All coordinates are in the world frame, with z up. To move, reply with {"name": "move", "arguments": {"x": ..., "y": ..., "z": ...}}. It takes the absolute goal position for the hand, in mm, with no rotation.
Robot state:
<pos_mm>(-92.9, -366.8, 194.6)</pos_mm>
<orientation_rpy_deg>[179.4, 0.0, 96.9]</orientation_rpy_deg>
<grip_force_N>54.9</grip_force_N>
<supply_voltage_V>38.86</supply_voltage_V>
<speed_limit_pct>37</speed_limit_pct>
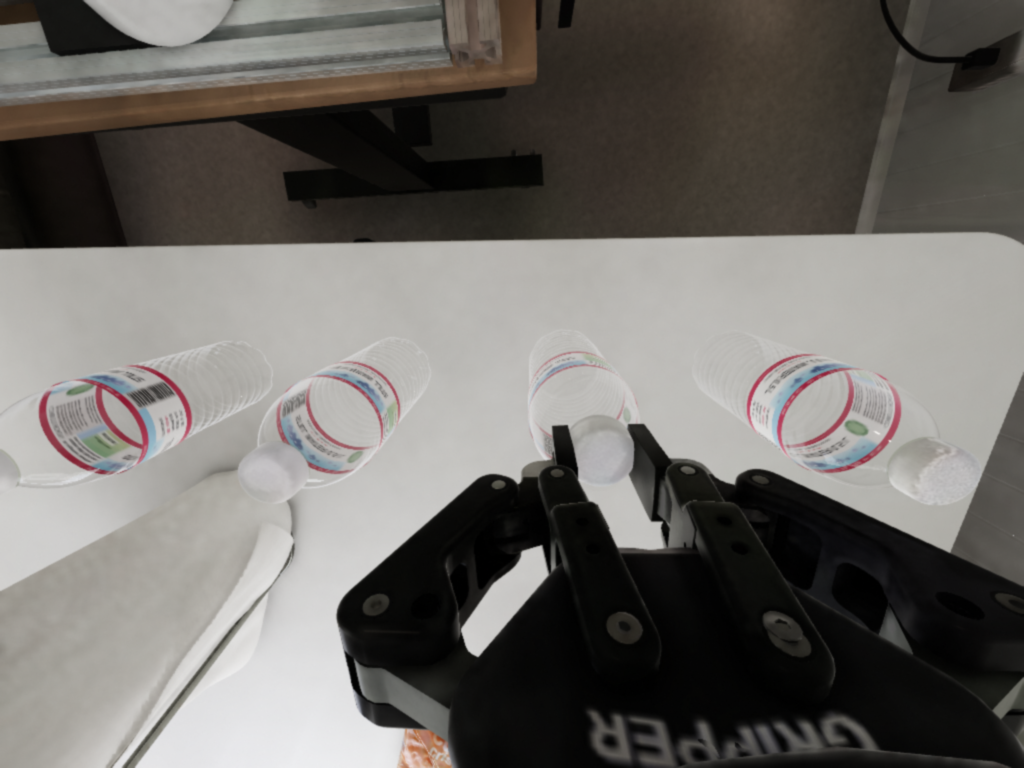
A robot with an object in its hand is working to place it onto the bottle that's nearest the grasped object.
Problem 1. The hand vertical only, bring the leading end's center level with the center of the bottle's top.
{"name": "move", "arguments": {"x": -92.9, "y": -366.8, "z": 192.9}}
